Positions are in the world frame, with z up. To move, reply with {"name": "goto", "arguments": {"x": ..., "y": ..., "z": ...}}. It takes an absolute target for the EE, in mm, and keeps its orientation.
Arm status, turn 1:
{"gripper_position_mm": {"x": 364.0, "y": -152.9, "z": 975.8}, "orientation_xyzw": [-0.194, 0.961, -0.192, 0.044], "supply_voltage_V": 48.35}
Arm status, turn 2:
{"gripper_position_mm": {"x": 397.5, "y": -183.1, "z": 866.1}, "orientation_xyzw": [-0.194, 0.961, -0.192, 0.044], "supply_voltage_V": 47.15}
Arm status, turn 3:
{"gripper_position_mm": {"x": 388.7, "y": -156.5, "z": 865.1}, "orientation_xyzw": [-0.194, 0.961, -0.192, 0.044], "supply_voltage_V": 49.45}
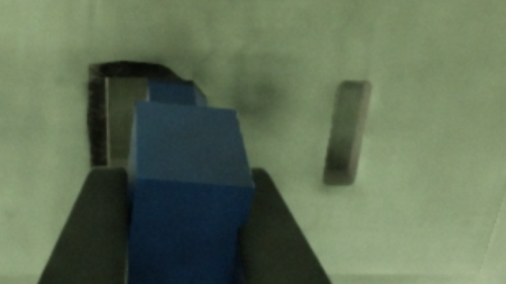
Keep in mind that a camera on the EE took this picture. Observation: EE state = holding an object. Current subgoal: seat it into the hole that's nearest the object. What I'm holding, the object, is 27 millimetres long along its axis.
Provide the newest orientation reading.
[-0.194, 0.961, -0.192, 0.044]
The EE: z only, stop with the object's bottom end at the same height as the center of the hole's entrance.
{"name": "goto", "arguments": {"x": 388.7, "y": -156.5, "z": 861.3}}
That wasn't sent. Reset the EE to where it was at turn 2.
{"name": "goto", "arguments": {"x": 397.5, "y": -183.1, "z": 866.1}}
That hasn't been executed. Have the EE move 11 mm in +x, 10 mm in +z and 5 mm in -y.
{"name": "goto", "arguments": {"x": 399.7, "y": -161.5, "z": 875.1}}
